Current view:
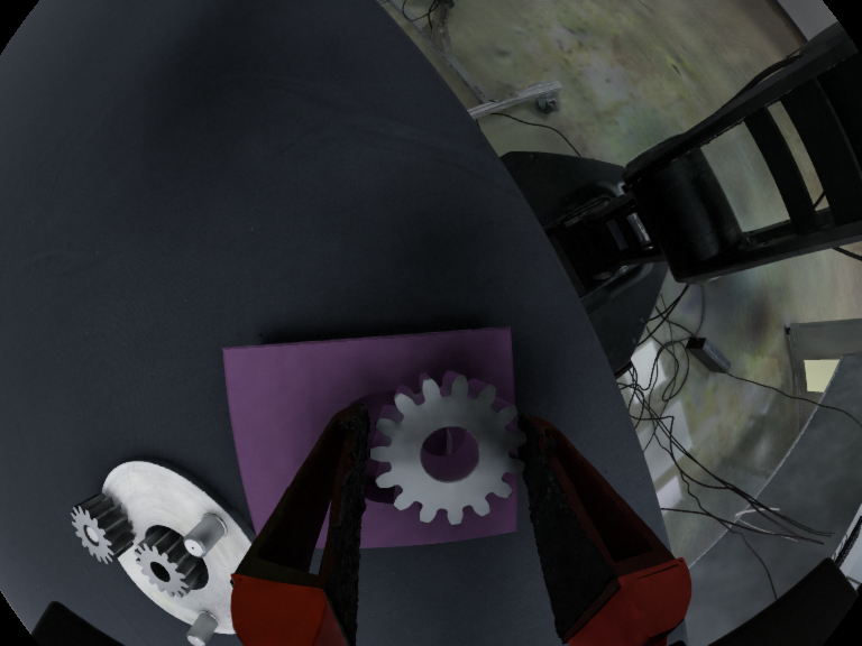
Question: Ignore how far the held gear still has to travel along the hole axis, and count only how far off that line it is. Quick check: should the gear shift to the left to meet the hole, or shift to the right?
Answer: It should shift to the left.

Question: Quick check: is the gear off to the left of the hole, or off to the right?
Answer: It's off to the right.

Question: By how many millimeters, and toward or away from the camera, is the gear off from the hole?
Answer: 10 mm toward the camera.

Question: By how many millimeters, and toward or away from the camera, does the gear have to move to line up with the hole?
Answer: 10 mm away from the camera.

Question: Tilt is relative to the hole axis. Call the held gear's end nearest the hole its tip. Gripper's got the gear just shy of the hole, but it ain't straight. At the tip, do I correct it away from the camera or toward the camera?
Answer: Toward

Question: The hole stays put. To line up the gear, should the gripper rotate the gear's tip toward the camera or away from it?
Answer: Rotate the tip 3.6° toward the camera.

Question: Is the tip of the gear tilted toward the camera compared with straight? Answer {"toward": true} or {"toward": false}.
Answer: {"toward": false}
